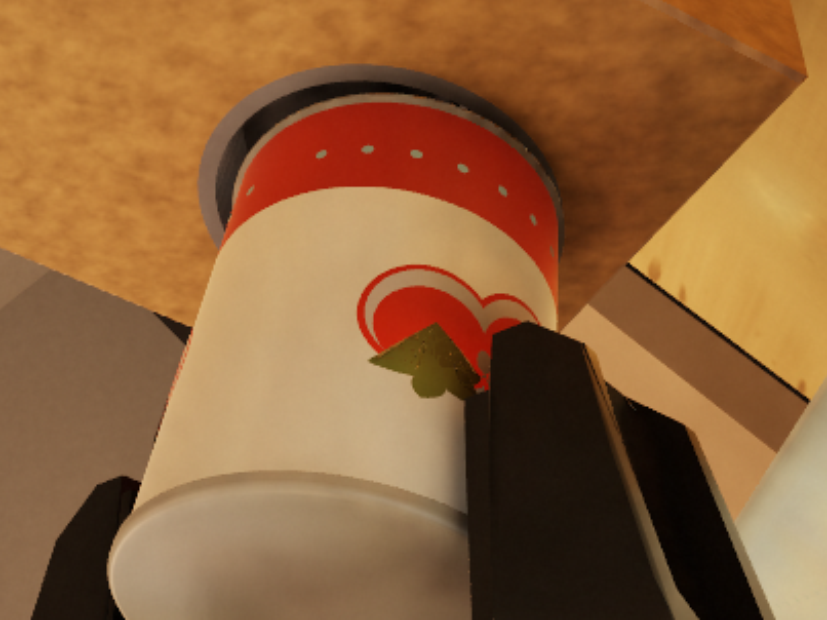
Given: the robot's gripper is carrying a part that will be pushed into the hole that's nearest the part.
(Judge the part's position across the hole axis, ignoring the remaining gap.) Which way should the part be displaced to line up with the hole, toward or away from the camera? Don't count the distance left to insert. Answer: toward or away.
away
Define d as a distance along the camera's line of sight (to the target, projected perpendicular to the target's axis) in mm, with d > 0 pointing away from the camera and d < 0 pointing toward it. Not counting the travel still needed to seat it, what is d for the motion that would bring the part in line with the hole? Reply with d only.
2.4
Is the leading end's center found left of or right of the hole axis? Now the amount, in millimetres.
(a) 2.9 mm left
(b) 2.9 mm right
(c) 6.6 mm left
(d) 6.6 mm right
b
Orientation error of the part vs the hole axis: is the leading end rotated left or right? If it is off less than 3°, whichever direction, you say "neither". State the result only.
neither
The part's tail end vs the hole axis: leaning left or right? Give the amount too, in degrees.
Right, 0.5°
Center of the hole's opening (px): (376, 216)
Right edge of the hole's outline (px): (539, 248)
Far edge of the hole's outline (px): (356, 324)
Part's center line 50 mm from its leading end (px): (342, 543)
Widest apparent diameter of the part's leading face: 333 px
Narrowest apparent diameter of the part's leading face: 243 px
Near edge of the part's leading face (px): (422, 95)
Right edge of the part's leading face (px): (559, 258)
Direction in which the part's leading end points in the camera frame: [0.14, -0.67, 0.72]
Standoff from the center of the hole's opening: 4.0 mm
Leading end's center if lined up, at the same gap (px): (373, 235)
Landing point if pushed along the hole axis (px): (399, 208)
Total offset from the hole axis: 3.8 mm
